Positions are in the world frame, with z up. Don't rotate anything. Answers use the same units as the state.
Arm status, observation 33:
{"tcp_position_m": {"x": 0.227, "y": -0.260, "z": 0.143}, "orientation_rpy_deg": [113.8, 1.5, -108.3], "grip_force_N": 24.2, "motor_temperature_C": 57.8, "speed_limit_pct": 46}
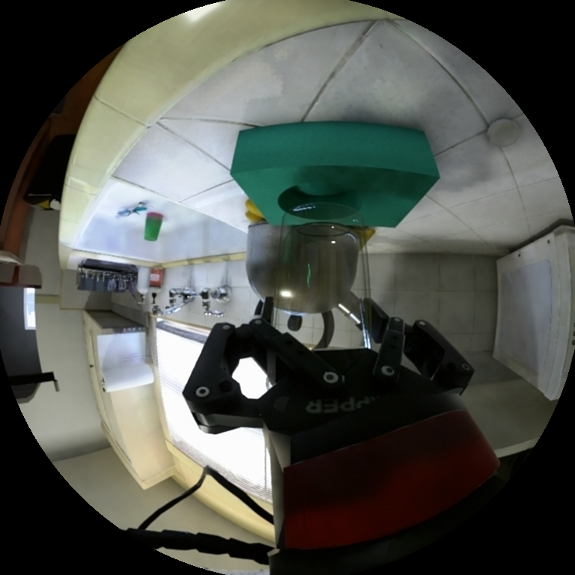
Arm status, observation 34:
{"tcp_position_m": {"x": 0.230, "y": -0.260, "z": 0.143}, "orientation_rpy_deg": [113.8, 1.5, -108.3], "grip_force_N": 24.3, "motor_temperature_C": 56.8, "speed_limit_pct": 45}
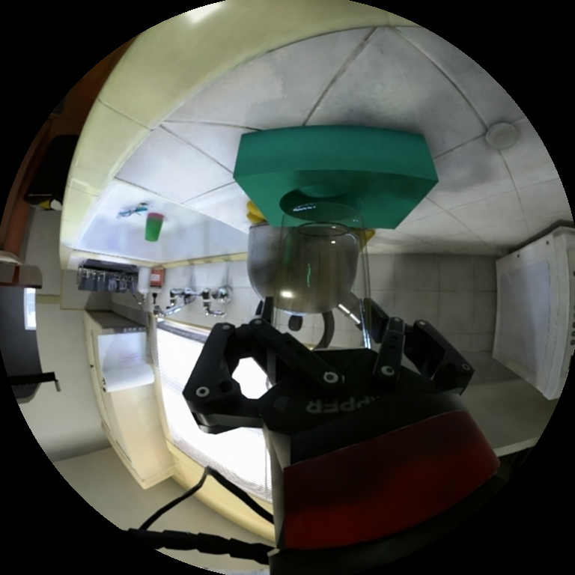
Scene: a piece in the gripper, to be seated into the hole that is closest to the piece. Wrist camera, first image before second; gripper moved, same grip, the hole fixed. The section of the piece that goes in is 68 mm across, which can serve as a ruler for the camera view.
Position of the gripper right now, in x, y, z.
{"x": 0.230, "y": -0.260, "z": 0.143}

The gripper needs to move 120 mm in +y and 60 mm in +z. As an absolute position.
{"x": 0.230, "y": -0.140, "z": 0.203}
